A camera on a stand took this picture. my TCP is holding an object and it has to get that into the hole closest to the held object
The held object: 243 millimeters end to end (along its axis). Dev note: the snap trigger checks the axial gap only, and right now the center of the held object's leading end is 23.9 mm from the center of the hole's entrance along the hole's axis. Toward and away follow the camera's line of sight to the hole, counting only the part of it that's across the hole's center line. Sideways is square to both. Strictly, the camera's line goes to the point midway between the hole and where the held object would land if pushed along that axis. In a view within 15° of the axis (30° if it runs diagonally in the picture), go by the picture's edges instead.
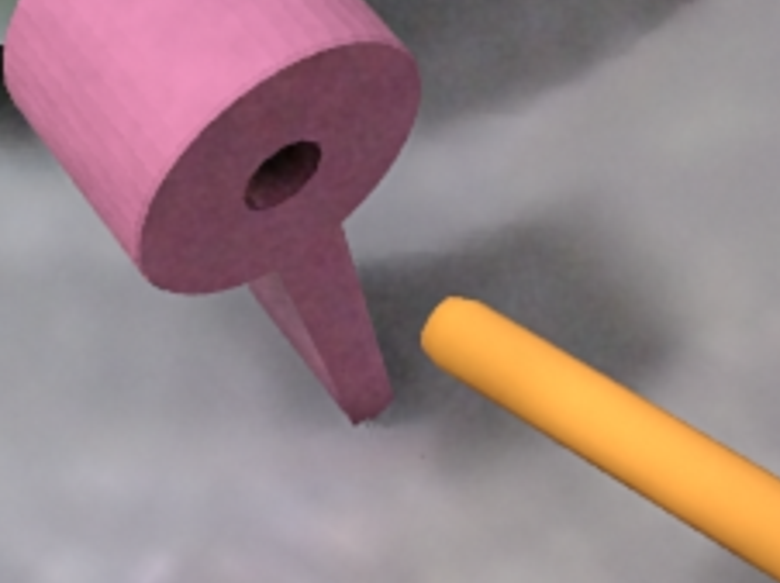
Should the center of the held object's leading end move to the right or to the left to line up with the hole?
Left
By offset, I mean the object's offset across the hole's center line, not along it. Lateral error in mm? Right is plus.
2.5 mm
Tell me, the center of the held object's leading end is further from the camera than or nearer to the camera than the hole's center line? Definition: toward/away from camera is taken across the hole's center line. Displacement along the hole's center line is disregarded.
Nearer
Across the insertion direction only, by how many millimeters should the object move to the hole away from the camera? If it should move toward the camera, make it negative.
+5.4 mm
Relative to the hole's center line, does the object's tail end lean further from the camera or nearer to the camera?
Nearer
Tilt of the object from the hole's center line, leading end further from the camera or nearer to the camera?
Further
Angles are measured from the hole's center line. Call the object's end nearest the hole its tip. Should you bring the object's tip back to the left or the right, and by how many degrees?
The right, 17°
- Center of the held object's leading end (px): [440, 323]
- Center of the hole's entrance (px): [282, 175]
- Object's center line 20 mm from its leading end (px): [635, 442]
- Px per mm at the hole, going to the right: 10.7
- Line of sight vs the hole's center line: 61°
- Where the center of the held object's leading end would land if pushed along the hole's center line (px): [285, 136]
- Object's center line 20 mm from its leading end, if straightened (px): [586, 499]
